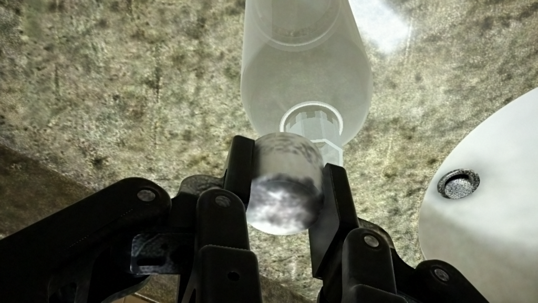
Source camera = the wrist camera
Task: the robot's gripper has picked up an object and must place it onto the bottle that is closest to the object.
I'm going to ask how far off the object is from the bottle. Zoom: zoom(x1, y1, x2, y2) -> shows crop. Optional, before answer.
zoom(140, 0, 380, 240)
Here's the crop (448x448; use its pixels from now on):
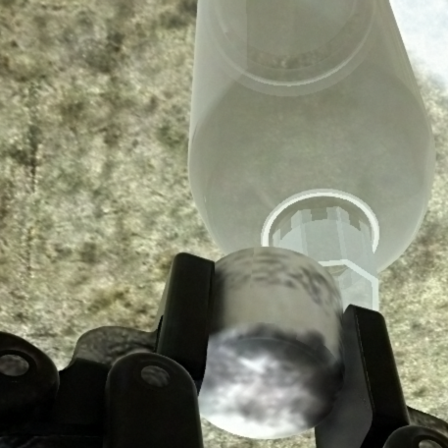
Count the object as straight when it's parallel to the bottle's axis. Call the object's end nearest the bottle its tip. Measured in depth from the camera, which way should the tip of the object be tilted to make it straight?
Toward the camera
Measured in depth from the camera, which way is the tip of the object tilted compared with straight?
Away from the camera
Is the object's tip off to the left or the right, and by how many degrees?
The right, 4°
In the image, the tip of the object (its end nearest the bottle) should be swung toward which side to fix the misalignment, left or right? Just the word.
left
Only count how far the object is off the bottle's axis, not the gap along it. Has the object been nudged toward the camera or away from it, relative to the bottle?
Toward it
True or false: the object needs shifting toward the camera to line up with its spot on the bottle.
False
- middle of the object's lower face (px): (268, 307)
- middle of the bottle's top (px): (328, 300)
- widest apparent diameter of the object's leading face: 149 px
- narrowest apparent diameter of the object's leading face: 115 px
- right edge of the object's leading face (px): (343, 304)
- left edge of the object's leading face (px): (194, 310)
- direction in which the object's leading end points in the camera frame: [0.07, -0.61, 0.79]
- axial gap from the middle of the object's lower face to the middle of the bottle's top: 16.4 mm
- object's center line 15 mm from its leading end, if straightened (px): (271, 363)
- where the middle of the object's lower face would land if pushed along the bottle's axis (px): (265, 254)
